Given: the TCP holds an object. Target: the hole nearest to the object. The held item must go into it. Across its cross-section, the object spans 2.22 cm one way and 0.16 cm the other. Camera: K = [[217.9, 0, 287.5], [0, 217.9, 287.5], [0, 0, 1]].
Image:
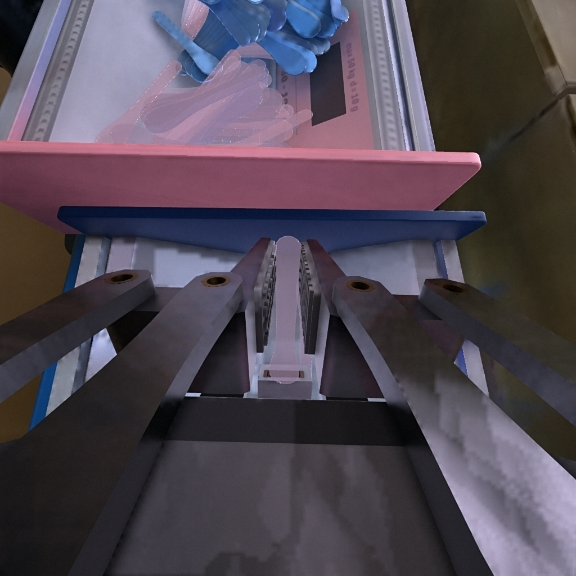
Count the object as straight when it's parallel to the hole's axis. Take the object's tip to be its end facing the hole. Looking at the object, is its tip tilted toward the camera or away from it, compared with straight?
away
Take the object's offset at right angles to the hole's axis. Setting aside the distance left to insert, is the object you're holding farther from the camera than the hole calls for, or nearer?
Nearer
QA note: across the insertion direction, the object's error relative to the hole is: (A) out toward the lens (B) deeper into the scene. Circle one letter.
A
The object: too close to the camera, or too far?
Too close
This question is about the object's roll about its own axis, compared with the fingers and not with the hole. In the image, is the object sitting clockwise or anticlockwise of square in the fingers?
clockwise
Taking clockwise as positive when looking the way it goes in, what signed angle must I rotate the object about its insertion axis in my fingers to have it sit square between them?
-5°
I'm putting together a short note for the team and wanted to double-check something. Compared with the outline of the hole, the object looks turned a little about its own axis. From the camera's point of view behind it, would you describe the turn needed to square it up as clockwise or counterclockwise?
Counterclockwise
